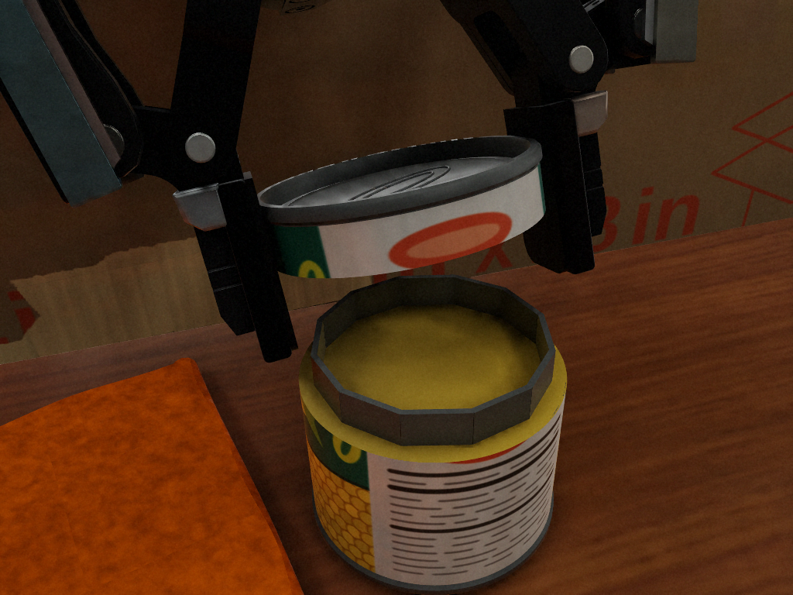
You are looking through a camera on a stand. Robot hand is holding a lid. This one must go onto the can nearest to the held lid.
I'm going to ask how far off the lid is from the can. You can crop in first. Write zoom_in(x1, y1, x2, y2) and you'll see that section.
zoom_in(140, 30, 590, 480)
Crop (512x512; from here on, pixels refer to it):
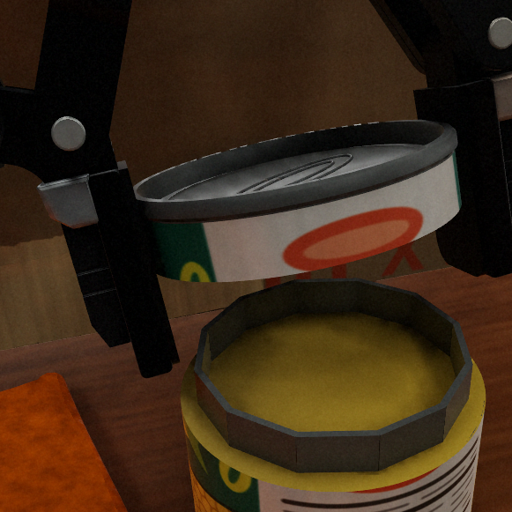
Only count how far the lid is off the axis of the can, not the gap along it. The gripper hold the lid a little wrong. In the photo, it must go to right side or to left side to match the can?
Right side
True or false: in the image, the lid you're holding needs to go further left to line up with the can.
False
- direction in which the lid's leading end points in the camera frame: [0.19, 0.92, 0.33]
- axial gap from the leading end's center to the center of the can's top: 21 mm
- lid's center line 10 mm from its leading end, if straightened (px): (301, 179)
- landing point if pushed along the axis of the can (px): (304, 315)
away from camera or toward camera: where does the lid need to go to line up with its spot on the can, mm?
toward camera, 11 mm
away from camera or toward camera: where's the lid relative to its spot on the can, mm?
away from camera, 11 mm
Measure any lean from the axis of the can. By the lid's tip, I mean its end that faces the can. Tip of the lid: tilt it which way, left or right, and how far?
9.9° to the left
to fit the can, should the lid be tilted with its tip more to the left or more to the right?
left
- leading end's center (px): (302, 226)
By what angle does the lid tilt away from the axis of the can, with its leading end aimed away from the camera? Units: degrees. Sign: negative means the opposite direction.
-12.2
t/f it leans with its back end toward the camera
false
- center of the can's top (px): (331, 345)
